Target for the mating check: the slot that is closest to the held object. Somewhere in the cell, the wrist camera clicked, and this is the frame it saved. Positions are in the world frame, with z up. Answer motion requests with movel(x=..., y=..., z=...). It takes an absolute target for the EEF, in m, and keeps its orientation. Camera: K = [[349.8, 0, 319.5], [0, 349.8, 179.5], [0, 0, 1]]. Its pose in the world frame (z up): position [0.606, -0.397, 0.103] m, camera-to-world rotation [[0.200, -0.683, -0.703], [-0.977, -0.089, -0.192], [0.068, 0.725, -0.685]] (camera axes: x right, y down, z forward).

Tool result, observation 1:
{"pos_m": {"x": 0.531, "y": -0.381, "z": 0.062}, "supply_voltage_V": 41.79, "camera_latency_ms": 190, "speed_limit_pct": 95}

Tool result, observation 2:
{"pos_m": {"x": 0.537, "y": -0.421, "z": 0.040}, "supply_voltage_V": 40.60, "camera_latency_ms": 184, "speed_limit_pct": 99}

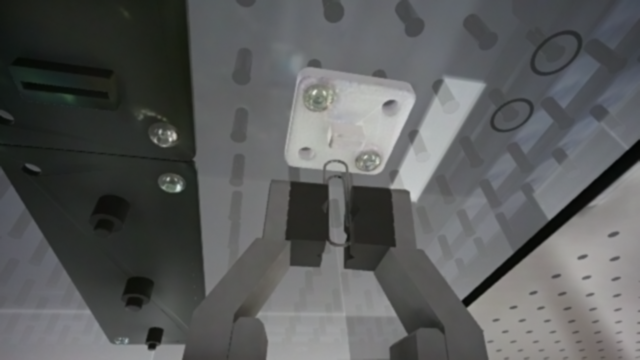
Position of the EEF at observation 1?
{"x": 0.531, "y": -0.381, "z": 0.062}
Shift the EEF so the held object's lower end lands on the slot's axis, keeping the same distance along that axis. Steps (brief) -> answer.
Now at {"x": 0.537, "y": -0.421, "z": 0.040}
Move by {"x": -0.003, "y": -0.006, "z": 0.000}
x: 0.537 - 0.003 = 0.534
y: -0.421 - 0.006 = -0.427
z: 0.040 + 0.000 = 0.040
Answer: movel(x=0.534, y=-0.427, z=0.040)
